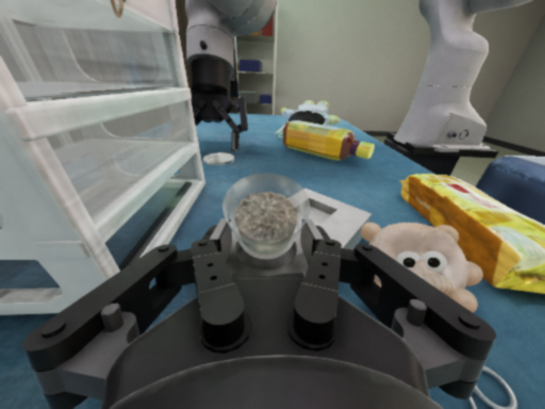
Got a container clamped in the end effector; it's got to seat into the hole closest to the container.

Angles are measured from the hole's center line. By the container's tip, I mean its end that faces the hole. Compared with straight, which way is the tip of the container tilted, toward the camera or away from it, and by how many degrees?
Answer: Away from the camera, 19°
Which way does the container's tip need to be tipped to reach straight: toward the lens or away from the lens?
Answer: Toward the lens, by 19°.
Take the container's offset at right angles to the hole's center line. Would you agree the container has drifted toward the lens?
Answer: No
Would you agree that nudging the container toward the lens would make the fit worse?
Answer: No
